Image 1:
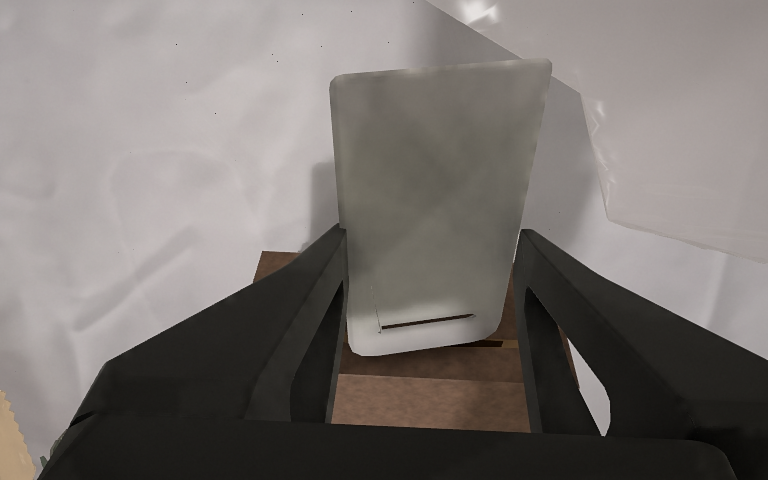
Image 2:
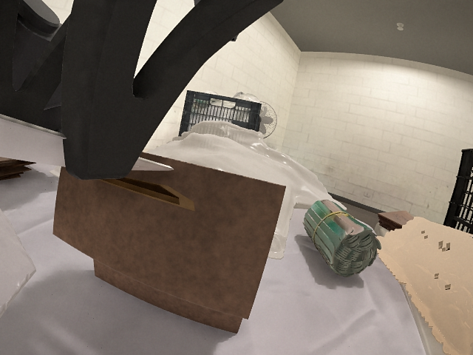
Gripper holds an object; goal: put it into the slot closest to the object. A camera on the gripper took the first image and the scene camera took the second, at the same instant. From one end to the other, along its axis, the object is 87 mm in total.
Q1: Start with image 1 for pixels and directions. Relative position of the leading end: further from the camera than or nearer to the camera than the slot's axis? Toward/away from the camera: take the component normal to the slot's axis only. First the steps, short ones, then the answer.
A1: Image 1: leading end at (424, 349), slot at (425, 343)
Image 2: leading end at (126, 169), slot at (127, 182)
Let g be the gap along the axis, d the offset away from image 1's camera, and s the offset to the right in image 1
s ≈ -0.1 mm
In image 1 it looks -1.9 mm out along the axis: 0.62 g + 0.78 d = -1.9
In image 2 it looks -4.7 mm across the axis (down is positive): 0.96 d - 0.28 s = -4.7
Solving: g = 3.1 mm, d = -4.9 mm
Final answer: nearer
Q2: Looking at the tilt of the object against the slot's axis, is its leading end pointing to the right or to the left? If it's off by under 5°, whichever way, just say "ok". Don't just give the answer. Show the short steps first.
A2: Leading end at (424, 349)
50 mm back along its center line: (434, 217)
If it were straight, that would be at (439, 215)
The difference has a component of 4.6 px to the left
At about 4.34 px/mm, that's 4.6 / 4.34 = 1.1 mm
Its tail end leans asin(1.1 / 50) = 1° that way, so its leading end points to the right
Final answer: ok
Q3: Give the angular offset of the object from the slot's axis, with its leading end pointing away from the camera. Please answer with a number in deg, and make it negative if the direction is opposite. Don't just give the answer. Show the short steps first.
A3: Leading end at (424, 349)
50 mm back along its center line: (434, 217)
If it were straight, that would be at (439, 215)
The difference has a component of 2.1 px nearer to the camera
At about 2.71 px/mm, that's 2.1 / 2.71 = 0.8 mm
Its tail end leans asin(0.8 / 50) = 1° that way, so its leading end points further from the camera
Final answer: 1
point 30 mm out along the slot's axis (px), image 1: (433, 272)
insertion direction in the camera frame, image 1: [-0.02, 0.75, 0.66]
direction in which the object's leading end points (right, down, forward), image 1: [0.00, 0.74, 0.67]
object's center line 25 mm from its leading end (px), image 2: (80, 160)
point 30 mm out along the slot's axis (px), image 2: (69, 177)
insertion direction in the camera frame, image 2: [0.13, 0.06, 0.99]
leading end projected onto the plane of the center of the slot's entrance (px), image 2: (131, 169)
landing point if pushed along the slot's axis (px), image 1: (423, 356)
